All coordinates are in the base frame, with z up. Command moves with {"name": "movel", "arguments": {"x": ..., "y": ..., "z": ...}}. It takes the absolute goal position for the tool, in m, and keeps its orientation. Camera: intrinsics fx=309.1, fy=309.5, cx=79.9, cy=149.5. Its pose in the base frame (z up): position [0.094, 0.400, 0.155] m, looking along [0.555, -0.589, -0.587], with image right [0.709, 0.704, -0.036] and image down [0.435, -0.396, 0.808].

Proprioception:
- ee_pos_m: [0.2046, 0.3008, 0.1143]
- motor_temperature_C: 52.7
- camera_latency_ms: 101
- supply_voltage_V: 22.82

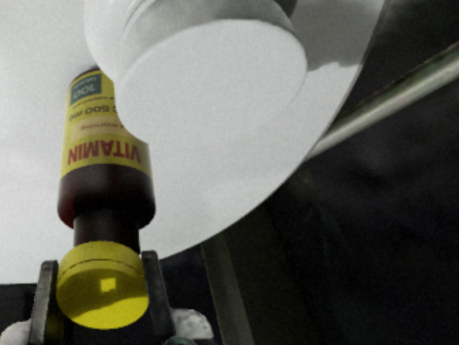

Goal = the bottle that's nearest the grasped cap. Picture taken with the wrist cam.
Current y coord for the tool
0.3008
